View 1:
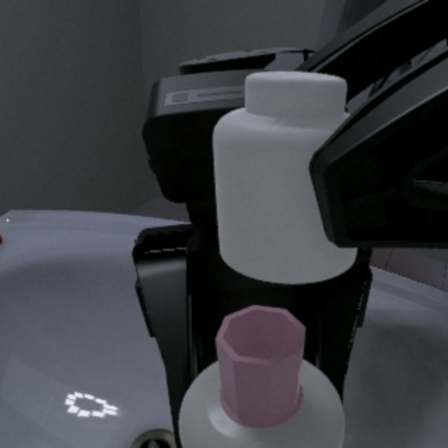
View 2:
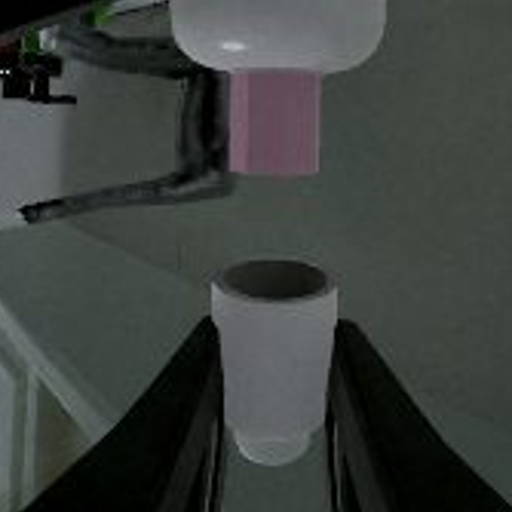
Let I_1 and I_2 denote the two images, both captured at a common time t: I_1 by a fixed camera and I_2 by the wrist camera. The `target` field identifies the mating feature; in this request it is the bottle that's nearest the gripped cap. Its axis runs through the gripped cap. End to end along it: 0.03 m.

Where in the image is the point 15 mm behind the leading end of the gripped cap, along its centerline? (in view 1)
[292, 164]
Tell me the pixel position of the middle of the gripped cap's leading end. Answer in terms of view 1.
[288, 245]
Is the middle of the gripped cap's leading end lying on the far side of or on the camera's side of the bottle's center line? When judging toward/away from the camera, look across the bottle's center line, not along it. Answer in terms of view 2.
camera's side
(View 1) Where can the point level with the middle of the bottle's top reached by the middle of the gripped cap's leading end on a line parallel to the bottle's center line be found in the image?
[283, 328]
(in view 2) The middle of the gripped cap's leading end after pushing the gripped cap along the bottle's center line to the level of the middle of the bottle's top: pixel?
[276, 172]
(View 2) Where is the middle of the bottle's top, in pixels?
[274, 169]
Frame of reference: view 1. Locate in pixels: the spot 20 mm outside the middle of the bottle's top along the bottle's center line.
[262, 246]
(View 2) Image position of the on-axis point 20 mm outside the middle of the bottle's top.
[273, 270]
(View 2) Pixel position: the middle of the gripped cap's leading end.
[275, 277]
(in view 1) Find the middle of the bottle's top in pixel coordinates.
[261, 332]
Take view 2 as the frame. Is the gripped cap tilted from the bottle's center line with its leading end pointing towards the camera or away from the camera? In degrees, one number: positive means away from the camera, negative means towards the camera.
-1
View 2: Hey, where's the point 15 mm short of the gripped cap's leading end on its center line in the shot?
[273, 358]
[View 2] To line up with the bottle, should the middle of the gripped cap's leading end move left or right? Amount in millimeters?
0.4 mm left
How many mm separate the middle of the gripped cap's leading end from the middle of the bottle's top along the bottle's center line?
19.6 mm
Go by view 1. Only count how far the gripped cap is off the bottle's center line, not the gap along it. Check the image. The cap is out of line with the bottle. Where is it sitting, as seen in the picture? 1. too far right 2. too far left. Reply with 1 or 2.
1
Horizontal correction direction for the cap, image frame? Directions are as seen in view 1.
left
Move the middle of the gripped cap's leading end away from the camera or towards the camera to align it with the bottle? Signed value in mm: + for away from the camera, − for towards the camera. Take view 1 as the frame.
-1.4
